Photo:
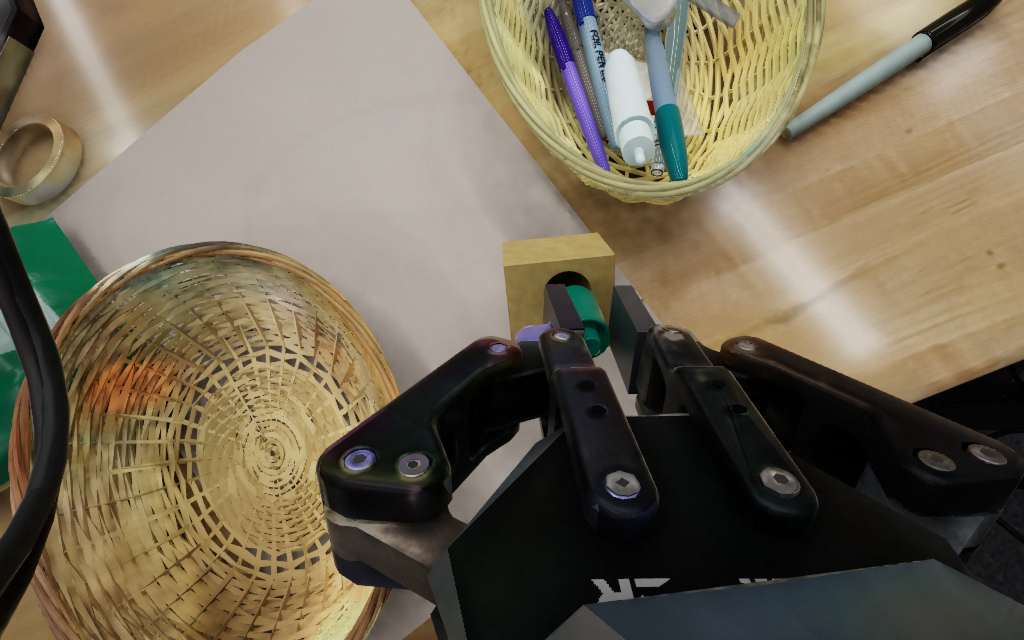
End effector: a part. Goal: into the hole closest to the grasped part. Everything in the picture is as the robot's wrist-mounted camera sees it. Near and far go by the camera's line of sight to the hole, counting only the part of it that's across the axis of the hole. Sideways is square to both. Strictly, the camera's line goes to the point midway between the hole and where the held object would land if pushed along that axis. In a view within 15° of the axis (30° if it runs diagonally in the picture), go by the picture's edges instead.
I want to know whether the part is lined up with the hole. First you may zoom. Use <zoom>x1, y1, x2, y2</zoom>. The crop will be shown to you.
<zoom>500, 250, 640, 390</zoom>
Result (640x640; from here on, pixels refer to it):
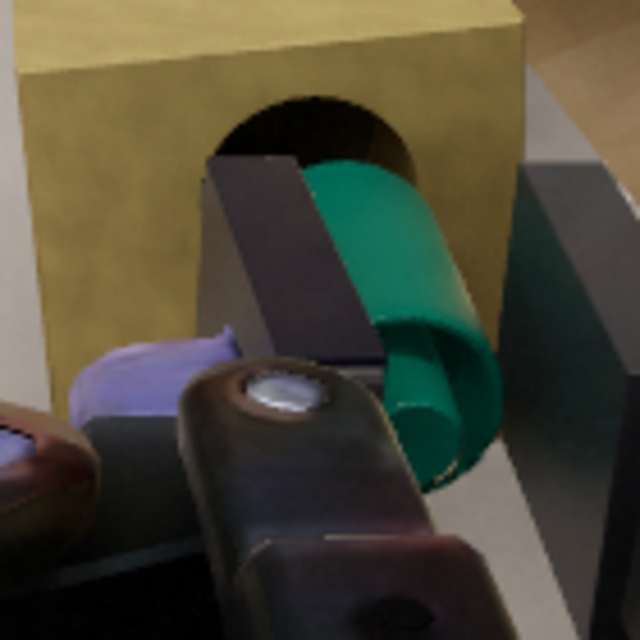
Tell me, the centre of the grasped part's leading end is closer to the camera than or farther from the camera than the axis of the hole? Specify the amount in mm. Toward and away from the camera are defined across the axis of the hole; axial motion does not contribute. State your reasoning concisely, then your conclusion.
Leading end at [337, 259], hole at [308, 201]
Gap along the axis ≈ 0.3 mm
Pushed straight in, it lands at [337, 258]
Its miss has a component of 63.0 px farther from the camera
Scale that way ≈ 10.22 px/mm
Offset = 63.0 / 10.22 = 6.2 mm
=> Farther, 6.2 mm
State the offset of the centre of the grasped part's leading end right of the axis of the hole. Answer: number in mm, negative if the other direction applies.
0.5
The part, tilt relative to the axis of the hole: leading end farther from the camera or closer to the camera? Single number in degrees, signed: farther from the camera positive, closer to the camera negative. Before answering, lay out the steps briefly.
If it were straight, the part would be seen about 25° from end-on
It's seen about 25° from end-on
Its tail end leans 25 - 25 = 0°
=> 0
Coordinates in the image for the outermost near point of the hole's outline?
[271, 104]
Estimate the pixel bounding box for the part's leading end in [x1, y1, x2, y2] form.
[234, 161, 440, 353]
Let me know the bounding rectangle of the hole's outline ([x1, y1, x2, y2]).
[198, 96, 418, 302]
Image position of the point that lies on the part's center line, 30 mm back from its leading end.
[400, 409]
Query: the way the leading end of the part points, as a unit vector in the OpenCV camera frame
[-0.04, -0.41, 0.91]
